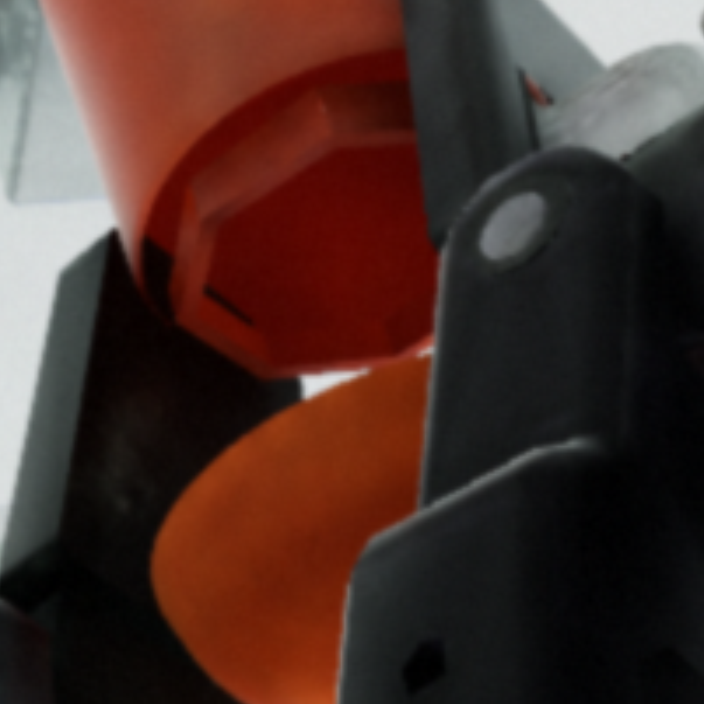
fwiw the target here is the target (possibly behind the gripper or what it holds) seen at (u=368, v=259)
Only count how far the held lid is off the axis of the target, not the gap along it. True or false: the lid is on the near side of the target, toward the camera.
True
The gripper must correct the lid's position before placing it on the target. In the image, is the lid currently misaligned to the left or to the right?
To the left
